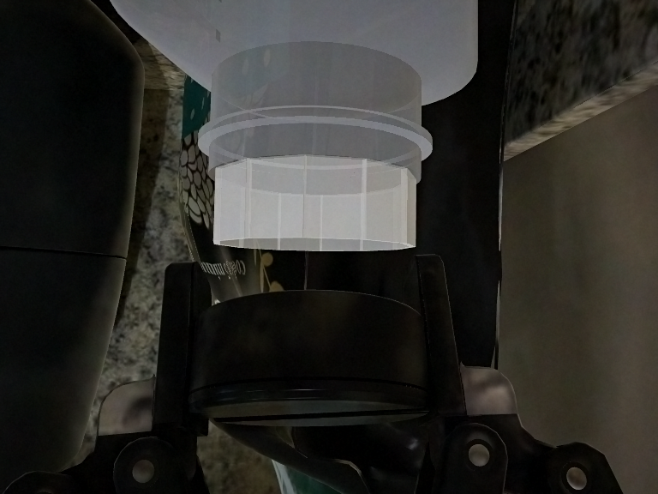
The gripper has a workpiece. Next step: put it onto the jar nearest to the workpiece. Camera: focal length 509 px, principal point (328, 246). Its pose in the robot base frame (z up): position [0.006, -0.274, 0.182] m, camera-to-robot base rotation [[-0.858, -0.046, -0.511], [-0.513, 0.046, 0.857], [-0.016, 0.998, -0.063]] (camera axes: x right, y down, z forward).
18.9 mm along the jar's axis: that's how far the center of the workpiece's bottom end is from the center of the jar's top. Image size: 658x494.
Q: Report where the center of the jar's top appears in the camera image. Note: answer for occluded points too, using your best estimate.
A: (313, 245)

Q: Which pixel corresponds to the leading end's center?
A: (310, 325)

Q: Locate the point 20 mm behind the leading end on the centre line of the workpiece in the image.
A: (310, 414)

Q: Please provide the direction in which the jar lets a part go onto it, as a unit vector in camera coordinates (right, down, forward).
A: [0.02, -1.00, 0.06]

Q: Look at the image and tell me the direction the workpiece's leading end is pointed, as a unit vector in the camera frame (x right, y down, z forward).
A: [-0.01, -0.91, 0.41]

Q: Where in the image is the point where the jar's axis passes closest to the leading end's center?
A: (312, 327)

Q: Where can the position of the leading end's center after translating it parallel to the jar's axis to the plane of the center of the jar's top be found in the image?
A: (312, 246)

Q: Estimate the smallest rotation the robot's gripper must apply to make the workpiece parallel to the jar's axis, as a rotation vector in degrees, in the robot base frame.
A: [-18, -9, 0]

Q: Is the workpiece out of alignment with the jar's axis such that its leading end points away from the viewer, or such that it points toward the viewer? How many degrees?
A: Away, 20.6°

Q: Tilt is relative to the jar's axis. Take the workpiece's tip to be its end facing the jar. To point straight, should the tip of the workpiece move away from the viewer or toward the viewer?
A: toward

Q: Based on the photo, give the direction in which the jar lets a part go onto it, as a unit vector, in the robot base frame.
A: [0.00, 0.00, -1.00]

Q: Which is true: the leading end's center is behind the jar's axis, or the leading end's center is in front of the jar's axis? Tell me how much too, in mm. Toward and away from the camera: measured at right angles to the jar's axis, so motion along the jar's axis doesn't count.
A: Unclear from this view: somewhere between 6 mm in front and 9 mm behind. I'd look again from closer, or from another side.

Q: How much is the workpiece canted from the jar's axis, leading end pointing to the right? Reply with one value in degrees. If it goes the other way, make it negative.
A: -0.9

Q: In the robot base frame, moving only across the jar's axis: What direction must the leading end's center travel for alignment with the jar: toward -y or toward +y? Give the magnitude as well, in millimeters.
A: -y, 3 mm
